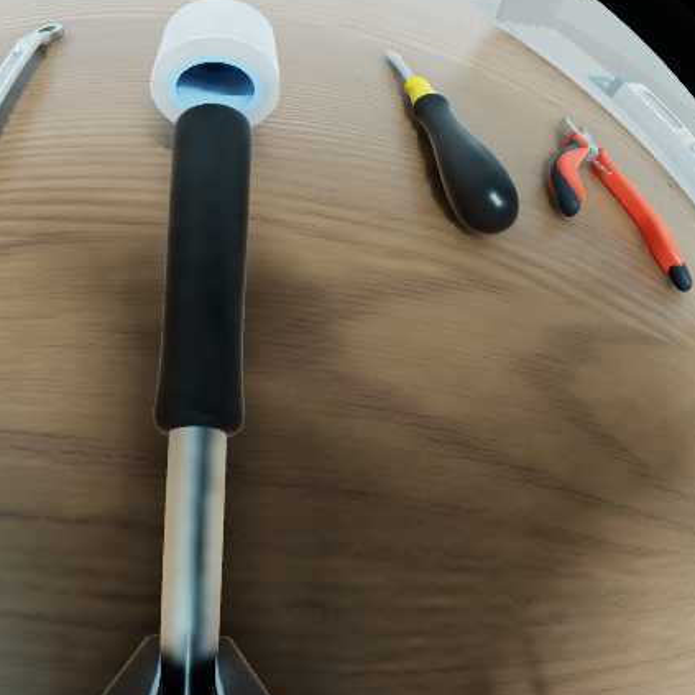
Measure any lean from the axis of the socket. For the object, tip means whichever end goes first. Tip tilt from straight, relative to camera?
5.3° toward the camera.
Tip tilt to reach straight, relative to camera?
5.3° away from the camera.
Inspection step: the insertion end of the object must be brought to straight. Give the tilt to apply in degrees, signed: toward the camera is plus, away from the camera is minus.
-5.3°
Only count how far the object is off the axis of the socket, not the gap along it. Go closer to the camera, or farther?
Closer.
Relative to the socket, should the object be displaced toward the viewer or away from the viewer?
Toward the viewer
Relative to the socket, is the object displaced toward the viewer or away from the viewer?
Away from the viewer
